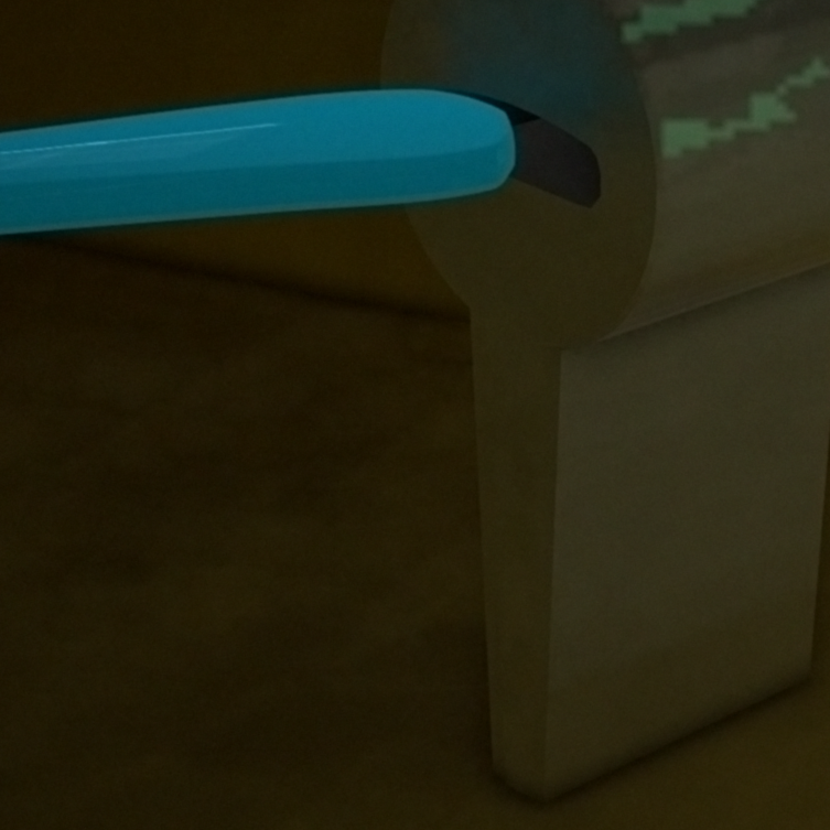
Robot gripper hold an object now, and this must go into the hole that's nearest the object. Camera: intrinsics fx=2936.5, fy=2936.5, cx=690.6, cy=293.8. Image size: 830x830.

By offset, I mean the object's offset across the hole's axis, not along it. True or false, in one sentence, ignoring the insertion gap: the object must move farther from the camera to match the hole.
True, it must move farther from the camera.
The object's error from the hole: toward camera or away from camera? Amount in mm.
Toward camera, 1 mm.
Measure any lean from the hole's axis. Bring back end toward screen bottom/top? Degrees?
Toward screen bottom, 9°
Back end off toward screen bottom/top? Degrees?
Toward screen top, 9°
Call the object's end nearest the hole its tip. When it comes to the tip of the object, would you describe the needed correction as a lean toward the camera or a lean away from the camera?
Away
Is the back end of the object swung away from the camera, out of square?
Yes
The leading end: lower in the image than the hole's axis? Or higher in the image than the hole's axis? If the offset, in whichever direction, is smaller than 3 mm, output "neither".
neither
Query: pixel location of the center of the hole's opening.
(511, 141)
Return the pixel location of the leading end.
(503, 130)
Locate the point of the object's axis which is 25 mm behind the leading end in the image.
(277, 151)
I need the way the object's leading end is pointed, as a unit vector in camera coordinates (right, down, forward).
[0.90, -0.11, 0.42]
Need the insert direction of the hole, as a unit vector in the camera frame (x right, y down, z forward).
[0.73, -0.25, 0.64]
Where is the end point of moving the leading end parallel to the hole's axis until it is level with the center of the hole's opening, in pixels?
(515, 126)
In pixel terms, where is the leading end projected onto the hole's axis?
(499, 144)
